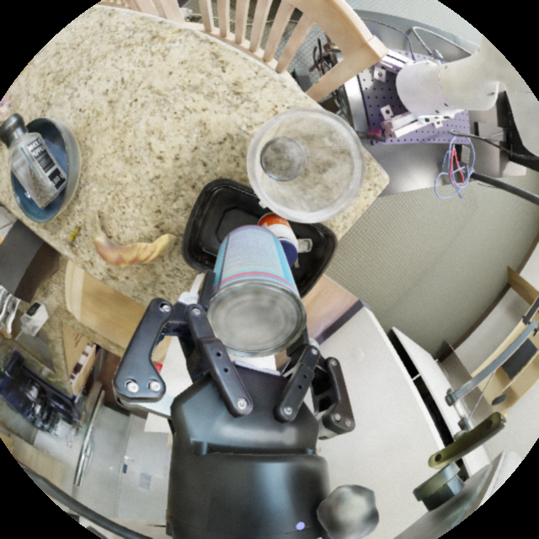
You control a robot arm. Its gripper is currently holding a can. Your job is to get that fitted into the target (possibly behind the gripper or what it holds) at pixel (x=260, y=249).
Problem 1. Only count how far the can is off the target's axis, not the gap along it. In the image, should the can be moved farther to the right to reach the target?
Yes
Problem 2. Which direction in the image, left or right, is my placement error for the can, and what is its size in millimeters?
Left, 12.9 mm
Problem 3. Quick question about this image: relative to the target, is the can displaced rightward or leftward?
It's displaced leftward.
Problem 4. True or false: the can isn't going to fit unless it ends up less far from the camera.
False
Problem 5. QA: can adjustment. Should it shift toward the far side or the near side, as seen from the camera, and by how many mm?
Far side, 28.0 mm
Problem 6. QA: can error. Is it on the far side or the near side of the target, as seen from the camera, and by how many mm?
Near side, 28.0 mm
